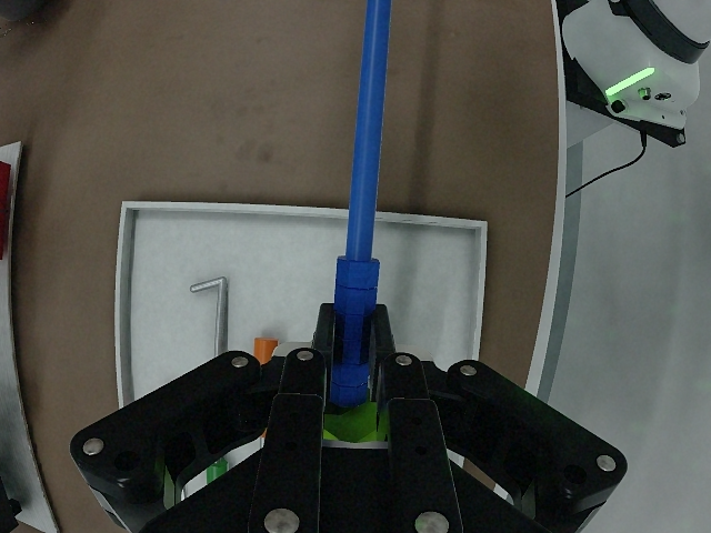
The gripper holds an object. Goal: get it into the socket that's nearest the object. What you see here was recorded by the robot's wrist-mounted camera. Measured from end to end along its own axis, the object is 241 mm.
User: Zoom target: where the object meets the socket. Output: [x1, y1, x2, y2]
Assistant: [250, 270, 410, 430]
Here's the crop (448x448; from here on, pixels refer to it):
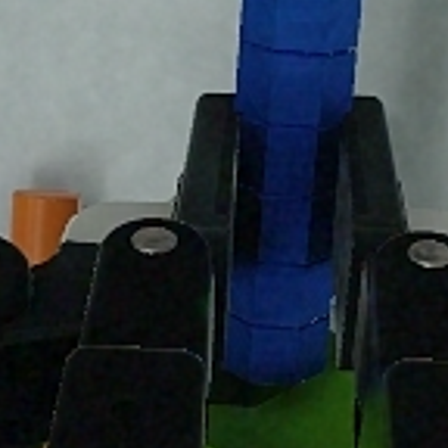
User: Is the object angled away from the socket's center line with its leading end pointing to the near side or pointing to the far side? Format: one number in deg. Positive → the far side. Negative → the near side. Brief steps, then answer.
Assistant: If it were straight, the object would be seen about 56° from end-on
It's seen about 60° from end-on
Its rear end leans 60 - 56 = 4° to the far side, so its leading end points to the near side
Answer: -4
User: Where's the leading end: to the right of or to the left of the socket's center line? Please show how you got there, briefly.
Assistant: Leading end at (270, 359), socket at (230, 368)
Gap along the axis ≈ 1.3 mm
Pushed straight in, it lands at (270, 365)
Its miss has a component of 39.5 px right
Scale that way ≈ 6.59 px/mm
Offset = 39.5 / 6.59 = 6.0 mm
Answer: Right
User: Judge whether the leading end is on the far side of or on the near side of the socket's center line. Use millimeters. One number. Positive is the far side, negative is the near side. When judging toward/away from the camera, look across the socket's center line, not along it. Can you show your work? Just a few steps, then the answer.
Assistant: Leading end at (270, 359), socket at (230, 368)
Gap along the axis ≈ 1.3 mm
Pushed straight in, it lands at (270, 365)
Its miss has a component of 5.2 px to the far side
Scale that way ≈ 3.69 px/mm
Offset = 5.2 / 3.69 = 1.4 mm
Answer: 1.4
